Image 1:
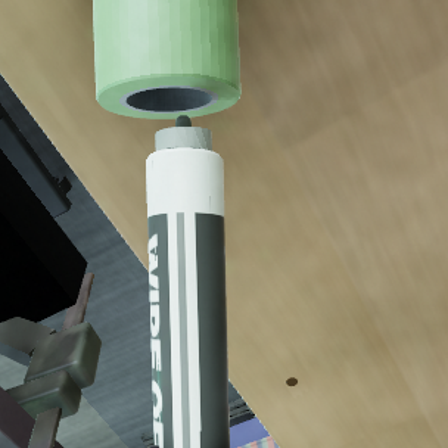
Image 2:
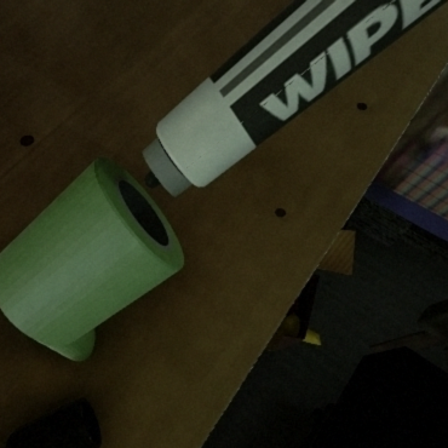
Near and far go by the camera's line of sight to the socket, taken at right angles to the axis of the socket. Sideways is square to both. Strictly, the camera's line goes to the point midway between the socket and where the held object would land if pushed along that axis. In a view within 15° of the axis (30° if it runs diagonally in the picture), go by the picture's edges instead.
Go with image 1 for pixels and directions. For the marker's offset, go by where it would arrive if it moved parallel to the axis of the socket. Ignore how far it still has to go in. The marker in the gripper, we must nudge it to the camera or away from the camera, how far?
Away from the camera, 4.0 mm.
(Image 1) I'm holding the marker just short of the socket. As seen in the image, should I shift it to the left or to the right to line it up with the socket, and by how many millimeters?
To the left, 3.2 mm
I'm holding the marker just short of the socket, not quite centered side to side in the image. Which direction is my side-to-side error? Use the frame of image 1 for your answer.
Rightward.
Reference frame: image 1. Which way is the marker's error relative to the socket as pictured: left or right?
Right
